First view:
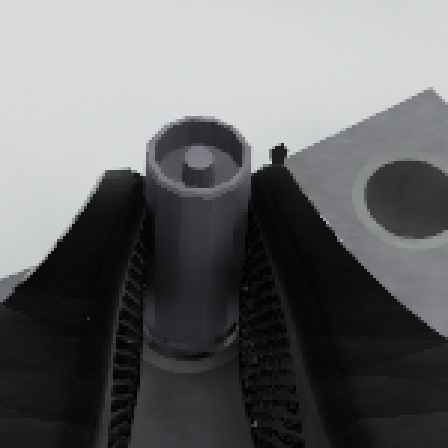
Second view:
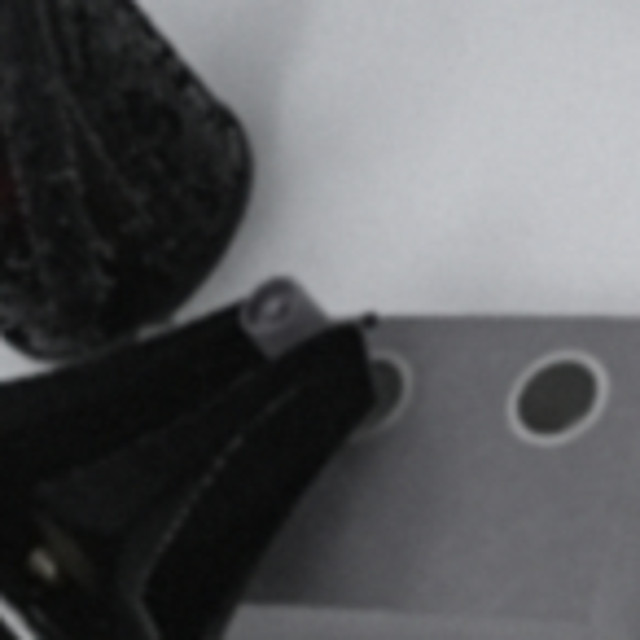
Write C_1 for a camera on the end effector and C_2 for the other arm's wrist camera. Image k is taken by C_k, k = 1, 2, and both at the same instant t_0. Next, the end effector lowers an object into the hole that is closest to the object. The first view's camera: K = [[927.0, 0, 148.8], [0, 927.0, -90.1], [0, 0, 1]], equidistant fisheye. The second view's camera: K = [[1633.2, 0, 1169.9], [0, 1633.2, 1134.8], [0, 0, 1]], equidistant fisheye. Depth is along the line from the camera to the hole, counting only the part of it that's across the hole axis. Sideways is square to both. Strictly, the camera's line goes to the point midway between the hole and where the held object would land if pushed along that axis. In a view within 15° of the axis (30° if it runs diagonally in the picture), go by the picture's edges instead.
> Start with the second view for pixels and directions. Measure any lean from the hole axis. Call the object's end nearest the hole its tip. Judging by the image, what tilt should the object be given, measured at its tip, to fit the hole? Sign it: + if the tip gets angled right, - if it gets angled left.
2°
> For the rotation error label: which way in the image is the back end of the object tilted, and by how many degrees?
Right, 2°
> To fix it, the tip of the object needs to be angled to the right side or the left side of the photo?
It needs to be angled to the right side.
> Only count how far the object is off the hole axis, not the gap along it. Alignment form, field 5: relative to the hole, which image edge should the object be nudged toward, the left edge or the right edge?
Right edge
